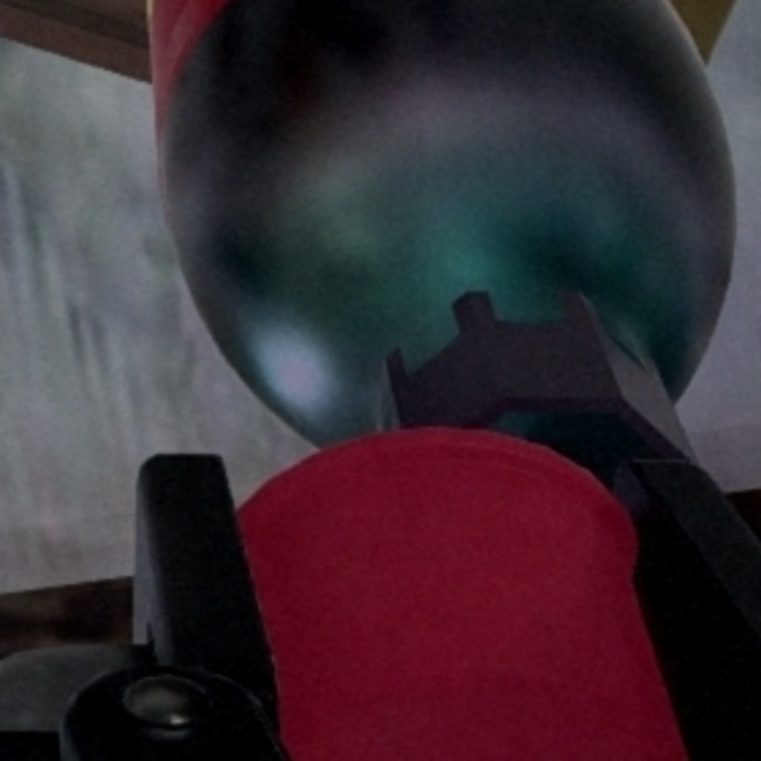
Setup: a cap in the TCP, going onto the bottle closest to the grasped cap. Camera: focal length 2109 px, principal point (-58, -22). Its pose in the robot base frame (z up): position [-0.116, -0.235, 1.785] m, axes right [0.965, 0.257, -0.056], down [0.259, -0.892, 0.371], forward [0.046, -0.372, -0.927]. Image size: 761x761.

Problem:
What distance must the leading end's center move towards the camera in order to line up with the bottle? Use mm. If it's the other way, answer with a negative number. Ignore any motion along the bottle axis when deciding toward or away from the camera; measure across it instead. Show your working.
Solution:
Leading end at (420, 586), bottle at (550, 519)
Gap along the axis ≈ 19.5 mm
Pushed straight on, it lands at (384, 438)
Its miss has a component of 117.9 px closer to the camera
Scale that way ≈ 9.92 px/mm
Offset = 117.9 / 9.92 = 11.9 mm
=> -11.9
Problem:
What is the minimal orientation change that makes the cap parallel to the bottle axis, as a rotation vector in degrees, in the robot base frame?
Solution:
[-9, -3, 0]
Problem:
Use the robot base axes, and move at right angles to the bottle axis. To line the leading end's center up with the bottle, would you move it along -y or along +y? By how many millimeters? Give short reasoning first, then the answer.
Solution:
Move right ≈ 11.4 mm, along [0.83, 0.56, 0.00]
Move farther from the camera ≈ 11.9 mm, along [0.56, -0.83, 0.00]
y: 11.4 × 0.56 + 11.9 × -0.83 = -3.5 mm
=> 3.5 mm -y
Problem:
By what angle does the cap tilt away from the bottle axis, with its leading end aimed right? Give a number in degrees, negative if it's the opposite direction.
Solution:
+2
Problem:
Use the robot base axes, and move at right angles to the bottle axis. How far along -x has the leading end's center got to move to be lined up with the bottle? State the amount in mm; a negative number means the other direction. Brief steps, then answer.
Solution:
Move right ≈ 11.4 mm, along [0.83, 0.56, 0.00]
Move farther from the camera ≈ 11.9 mm, along [0.56, -0.83, 0.00]
x: 11.4 × 0.83 + 11.9 × 0.56 = 16.1 mm
=> -16.1
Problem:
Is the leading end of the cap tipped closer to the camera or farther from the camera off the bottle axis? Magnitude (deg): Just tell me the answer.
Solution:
9 degrees closer
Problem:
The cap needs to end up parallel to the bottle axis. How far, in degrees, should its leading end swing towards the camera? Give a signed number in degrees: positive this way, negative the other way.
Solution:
-9
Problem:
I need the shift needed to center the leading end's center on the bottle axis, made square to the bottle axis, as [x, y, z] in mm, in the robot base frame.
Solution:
[16.0, -3.6, 0.0]
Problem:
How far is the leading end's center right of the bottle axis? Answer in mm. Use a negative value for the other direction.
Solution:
-11.4
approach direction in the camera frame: [0.06, -0.37, 0.93]
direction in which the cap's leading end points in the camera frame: [0.04, -0.51, 0.86]
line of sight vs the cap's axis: 48 degrees
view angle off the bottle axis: 38 degrees
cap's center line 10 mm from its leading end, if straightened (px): (441, 676)
